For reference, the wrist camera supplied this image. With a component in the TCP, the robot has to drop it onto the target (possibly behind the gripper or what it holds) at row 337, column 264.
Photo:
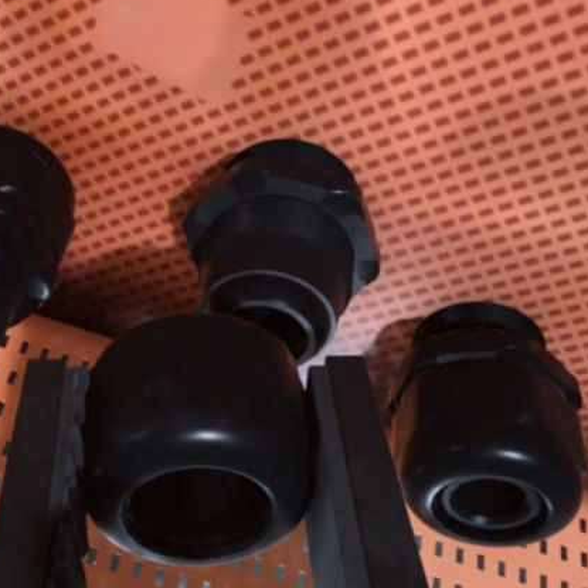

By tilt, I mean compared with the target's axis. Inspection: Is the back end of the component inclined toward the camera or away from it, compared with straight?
The back end is inclined 4° toward the camera.
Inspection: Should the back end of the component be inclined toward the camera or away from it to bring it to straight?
The back end should be inclined 4° away from the camera.
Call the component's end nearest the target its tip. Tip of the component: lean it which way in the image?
Right
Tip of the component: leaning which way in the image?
Left
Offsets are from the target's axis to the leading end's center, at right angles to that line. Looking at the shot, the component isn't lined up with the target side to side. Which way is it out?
Left
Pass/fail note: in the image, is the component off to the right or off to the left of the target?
Off to the left
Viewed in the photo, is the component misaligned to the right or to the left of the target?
Left
